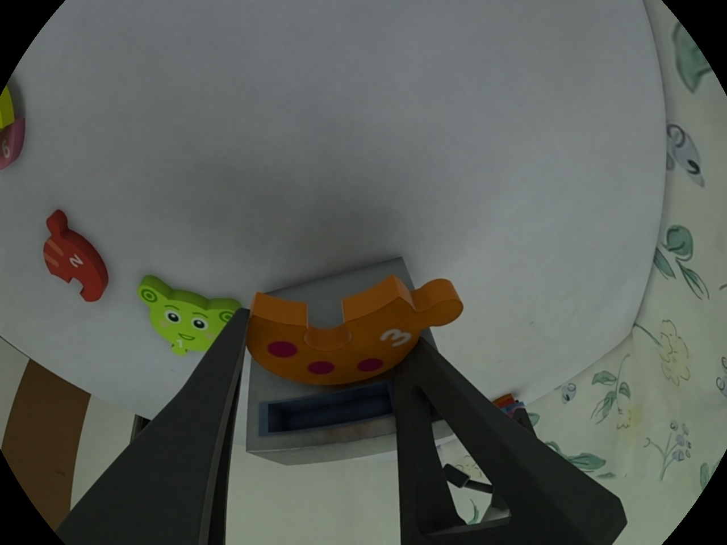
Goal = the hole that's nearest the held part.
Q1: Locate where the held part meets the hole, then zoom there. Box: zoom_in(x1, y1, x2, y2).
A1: zoom_in(190, 220, 490, 520)
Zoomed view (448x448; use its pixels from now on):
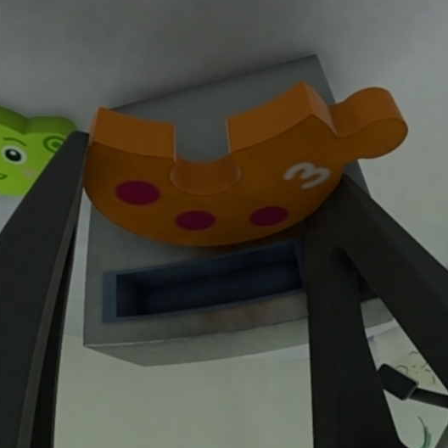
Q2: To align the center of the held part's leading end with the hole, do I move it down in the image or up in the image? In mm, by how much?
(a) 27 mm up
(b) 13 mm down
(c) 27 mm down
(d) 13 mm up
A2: b
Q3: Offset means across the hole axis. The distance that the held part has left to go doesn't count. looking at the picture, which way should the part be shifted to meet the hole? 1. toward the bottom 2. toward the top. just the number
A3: 1
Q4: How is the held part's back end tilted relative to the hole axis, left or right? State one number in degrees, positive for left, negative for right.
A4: 2
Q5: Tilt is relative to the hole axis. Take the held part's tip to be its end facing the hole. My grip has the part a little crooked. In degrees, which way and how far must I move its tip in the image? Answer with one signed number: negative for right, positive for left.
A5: 2°
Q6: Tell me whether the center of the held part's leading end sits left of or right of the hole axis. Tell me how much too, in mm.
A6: 11 mm right
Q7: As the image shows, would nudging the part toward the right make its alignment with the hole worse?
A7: Yes
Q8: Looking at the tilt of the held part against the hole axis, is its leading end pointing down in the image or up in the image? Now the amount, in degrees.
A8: 1° down
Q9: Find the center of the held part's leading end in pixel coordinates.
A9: (246, 226)
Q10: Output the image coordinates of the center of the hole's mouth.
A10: (202, 284)
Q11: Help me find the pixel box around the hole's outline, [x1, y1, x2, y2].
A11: [116, 241, 303, 317]
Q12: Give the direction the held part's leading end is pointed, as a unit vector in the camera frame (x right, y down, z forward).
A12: [0.24, 0.70, 0.67]
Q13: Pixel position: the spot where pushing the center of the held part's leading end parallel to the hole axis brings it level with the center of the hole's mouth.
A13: (248, 230)
